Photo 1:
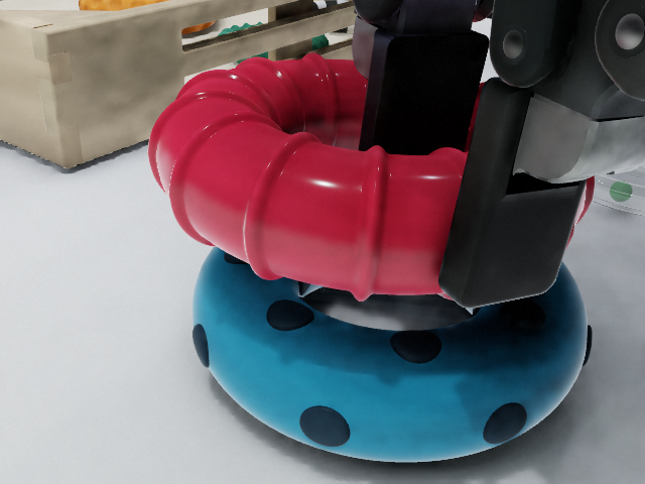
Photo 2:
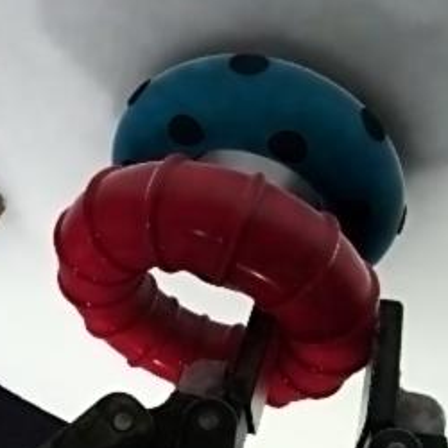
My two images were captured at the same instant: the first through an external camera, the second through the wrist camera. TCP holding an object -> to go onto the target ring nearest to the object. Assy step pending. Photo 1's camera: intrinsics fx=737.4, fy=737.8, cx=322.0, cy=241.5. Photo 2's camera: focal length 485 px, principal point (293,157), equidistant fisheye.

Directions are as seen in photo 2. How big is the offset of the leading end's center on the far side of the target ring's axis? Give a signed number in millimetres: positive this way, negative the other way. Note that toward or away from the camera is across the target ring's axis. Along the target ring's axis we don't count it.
8
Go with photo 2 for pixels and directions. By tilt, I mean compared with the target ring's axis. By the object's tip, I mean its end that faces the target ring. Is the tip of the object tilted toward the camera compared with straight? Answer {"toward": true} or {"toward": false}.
{"toward": false}
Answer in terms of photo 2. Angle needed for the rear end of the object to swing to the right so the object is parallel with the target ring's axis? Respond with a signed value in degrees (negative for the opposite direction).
2
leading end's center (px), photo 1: (362,214)
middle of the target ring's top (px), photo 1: (391,249)
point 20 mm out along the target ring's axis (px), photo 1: (398,174)
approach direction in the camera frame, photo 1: [-0.03, 0.87, 0.49]
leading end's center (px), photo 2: (224,265)
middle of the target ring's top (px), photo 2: (239,227)
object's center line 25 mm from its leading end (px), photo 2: (198,333)
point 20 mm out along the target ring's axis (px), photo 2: (220,280)
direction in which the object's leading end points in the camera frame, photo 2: [0.20, -0.59, 0.78]
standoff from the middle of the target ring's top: 10 mm
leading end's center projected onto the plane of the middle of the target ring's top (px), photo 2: (233,241)
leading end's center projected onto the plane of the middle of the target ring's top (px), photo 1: (359,251)
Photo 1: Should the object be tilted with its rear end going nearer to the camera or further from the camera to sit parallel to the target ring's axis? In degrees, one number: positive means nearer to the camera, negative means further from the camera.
2
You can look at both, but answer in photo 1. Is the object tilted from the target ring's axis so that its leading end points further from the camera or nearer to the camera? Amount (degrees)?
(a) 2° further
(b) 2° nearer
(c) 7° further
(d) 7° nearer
b
